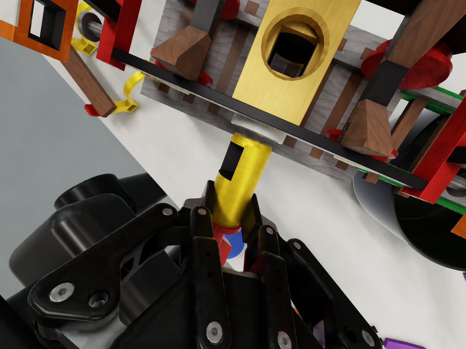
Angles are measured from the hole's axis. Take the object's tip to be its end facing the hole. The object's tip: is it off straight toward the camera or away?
Toward, by 2.0°.
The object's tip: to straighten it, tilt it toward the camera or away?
Away, by 2.0°.
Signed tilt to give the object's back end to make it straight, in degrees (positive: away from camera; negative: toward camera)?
-2.0°
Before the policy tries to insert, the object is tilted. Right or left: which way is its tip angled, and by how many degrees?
Left, 1.6 degrees
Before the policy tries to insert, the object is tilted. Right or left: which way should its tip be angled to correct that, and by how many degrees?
Right, 1.6 degrees
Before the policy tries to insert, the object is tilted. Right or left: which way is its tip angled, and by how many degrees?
Left, 1.6 degrees
